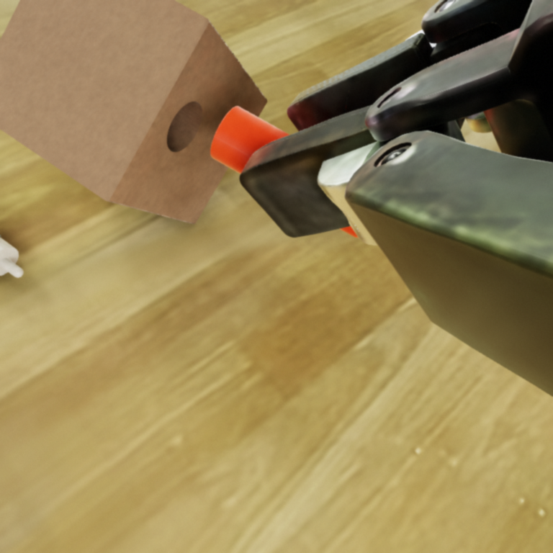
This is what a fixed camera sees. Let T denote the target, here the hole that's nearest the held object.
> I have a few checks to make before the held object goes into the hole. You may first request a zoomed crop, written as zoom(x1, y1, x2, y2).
zoom(120, 10, 320, 210)
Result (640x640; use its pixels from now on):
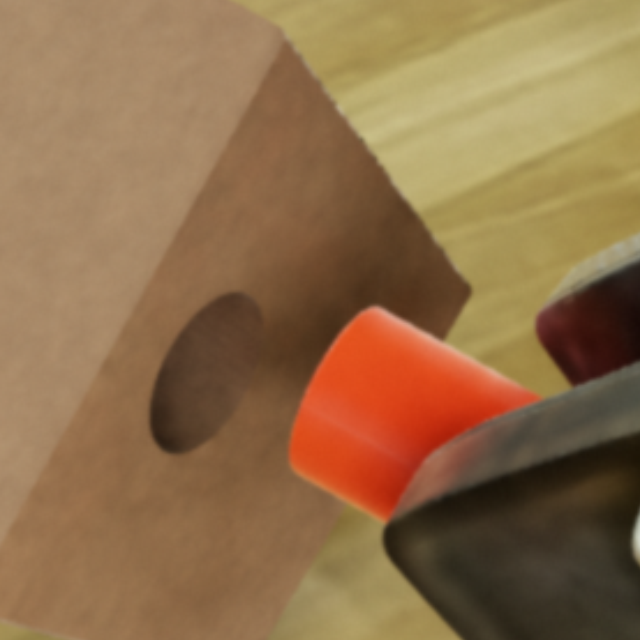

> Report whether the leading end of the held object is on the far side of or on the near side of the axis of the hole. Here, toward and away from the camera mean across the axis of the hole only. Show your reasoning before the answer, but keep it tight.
Leading end at (336, 390), hole at (208, 375)
Gap along the axis ≈ 14.5 mm
Pushed straight in, it lands at (193, 304)
Its miss has a component of 46.6 px to the near side
Scale that way ≈ 6.17 px/mm
Offset = 46.6 / 6.17 = 7.6 mm
Final answer: Near side

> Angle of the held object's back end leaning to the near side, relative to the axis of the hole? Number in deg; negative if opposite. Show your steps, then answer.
Leading end at (336, 390)
10 mm back along its center line: (444, 451)
If it were straight, that would be at (438, 452)
The difference has a component of 6.5 px to the far side
At about 4.56 px/mm, that's 6.5 / 4.56 = 1.4 mm
Its back end leans asin(1.4 / 10) = 8° that way, so its leading end points to the near side
Final answer: -8

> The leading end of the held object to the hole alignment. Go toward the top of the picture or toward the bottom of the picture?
Down
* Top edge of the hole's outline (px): (250, 296)
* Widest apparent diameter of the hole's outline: 177 px
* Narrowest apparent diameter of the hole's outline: 87 px
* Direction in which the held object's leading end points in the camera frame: [-0.86, -0.50, 0.06]
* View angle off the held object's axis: 74°
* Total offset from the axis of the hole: 8.7 mm
